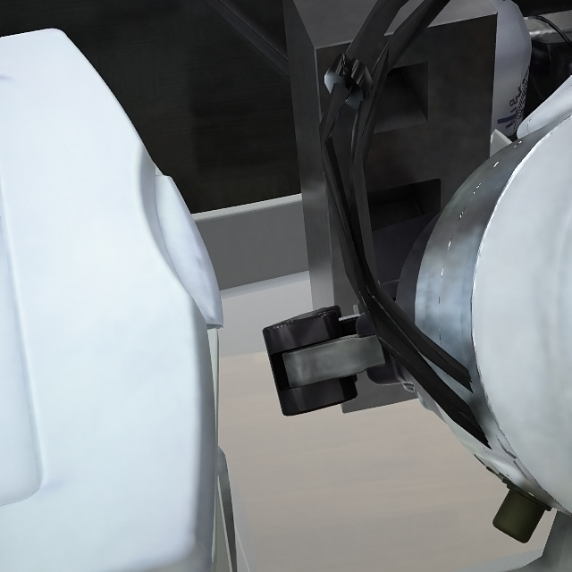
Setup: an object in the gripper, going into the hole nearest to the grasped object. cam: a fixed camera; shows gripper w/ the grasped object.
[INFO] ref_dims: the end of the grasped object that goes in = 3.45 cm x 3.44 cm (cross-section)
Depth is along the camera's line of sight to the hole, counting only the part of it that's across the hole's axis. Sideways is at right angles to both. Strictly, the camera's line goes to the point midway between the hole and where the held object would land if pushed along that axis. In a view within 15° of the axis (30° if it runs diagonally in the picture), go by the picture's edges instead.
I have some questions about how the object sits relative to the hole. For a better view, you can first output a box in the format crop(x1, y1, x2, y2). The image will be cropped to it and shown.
crop(280, 90, 510, 320)
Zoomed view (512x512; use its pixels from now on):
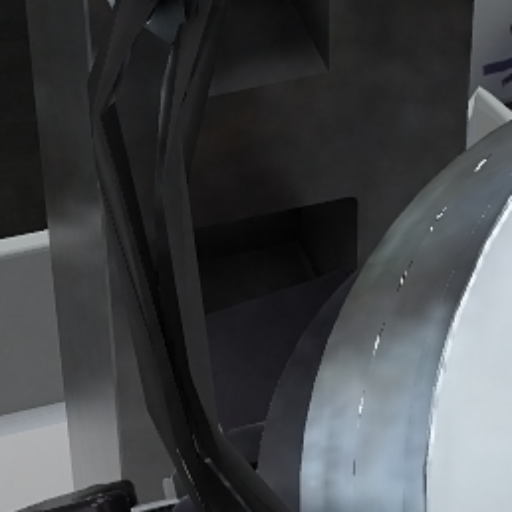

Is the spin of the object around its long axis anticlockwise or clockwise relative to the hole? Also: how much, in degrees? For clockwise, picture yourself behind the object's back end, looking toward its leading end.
9° anticlockwise

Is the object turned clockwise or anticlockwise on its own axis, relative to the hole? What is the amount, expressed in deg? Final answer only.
9° anticlockwise

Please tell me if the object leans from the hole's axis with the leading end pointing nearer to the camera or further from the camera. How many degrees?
10° nearer

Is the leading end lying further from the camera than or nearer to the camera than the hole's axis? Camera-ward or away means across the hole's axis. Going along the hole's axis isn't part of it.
further
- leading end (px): (268, 349)
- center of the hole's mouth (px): (256, 297)
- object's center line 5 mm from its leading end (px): (277, 370)
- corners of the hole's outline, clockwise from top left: (150, 238), (358, 194), (355, 352), (160, 394)
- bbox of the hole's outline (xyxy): [150, 194, 358, 394]
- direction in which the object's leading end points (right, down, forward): [-0.25, -0.78, 0.58]
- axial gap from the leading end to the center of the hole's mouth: 6.1 mm
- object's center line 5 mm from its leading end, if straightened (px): (276, 367)
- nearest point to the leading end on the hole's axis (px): (266, 319)
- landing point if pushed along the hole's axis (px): (258, 327)
